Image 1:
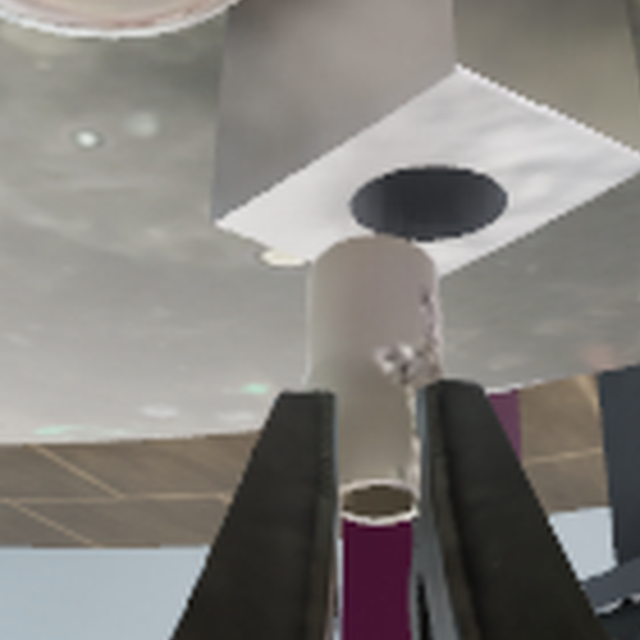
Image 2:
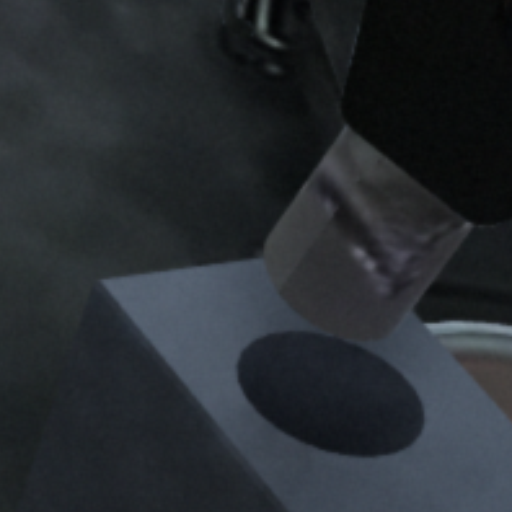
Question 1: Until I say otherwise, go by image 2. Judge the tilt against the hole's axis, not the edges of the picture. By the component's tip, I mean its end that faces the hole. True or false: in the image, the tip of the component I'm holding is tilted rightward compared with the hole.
False
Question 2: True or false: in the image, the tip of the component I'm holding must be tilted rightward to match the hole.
True
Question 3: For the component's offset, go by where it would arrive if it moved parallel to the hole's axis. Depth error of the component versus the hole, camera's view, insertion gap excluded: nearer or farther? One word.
farther
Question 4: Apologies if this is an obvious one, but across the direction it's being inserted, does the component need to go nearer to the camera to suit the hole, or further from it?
nearer
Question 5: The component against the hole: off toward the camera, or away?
away
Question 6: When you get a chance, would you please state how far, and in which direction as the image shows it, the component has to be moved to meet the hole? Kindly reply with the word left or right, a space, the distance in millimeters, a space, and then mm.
right 2.9 mm
